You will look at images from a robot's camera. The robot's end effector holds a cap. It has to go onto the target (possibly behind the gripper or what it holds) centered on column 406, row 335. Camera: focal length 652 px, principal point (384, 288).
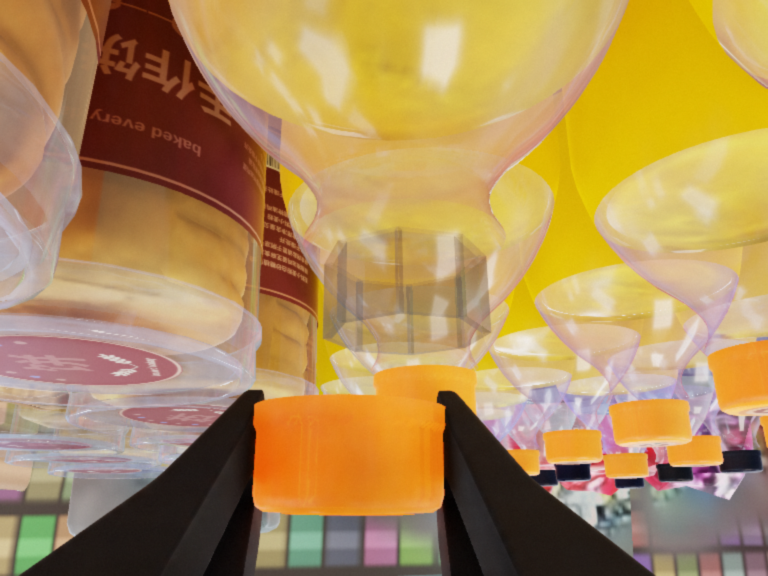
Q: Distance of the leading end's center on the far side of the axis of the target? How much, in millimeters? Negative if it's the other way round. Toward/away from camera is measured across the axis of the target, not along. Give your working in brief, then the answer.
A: Leading end at (350, 408), target at (406, 335)
Gap along the axis ≈ 9.7 mm
Pushed straight on, it lands at (351, 351)
Its miss has a component of 15.7 px further from the camera
Scale that way ≈ 1.54 px/mm
Offset = 15.7 / 1.54 = 10.2 mm
So: +10.2

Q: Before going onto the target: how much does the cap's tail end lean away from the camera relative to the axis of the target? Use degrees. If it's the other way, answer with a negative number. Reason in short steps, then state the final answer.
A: Leading end at (350, 408)
10 mm back along its center line: (349, 471)
If it were straight, that would be at (350, 471)
The difference has a component of 0.1 px further from the camera
At about 0.49 px/mm, that's 0.1 / 0.49 = 0.2 mm
Its tail end leans asin(0.2 / 10) = 1° that way, so its leading end points nearer to the camera
So: +1

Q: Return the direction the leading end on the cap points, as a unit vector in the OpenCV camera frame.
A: [0.01, -0.95, 0.31]

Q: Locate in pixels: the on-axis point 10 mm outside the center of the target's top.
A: (407, 399)

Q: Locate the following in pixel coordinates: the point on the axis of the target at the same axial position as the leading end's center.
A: (407, 397)
